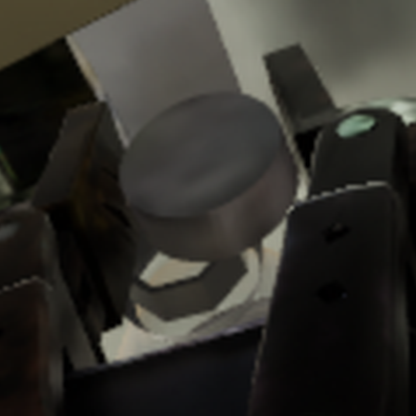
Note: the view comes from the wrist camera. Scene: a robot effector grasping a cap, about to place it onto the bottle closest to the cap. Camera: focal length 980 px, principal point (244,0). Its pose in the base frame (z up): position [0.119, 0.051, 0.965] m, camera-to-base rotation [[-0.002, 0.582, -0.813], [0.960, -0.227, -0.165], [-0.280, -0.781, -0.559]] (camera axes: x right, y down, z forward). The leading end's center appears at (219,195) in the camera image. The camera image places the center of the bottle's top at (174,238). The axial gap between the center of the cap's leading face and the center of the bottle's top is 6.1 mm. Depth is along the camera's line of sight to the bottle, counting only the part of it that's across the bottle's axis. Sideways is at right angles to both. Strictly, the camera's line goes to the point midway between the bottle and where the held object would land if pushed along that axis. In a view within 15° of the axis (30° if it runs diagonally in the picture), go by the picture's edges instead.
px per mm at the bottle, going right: 5.9
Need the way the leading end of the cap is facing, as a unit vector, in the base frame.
[0.00, 0.01, -1.00]
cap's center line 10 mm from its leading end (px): (200,153)
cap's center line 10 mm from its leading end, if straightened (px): (201,153)
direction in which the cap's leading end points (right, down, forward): [0.29, 0.78, 0.56]
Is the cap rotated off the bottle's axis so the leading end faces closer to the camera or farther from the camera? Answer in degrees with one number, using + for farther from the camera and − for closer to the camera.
0
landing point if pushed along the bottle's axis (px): (230,219)
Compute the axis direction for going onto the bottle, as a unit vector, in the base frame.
[0.00, 0.00, -1.00]
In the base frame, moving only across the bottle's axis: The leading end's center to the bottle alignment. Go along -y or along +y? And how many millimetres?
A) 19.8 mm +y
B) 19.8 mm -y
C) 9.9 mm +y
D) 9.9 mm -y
D
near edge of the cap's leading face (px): (248,250)
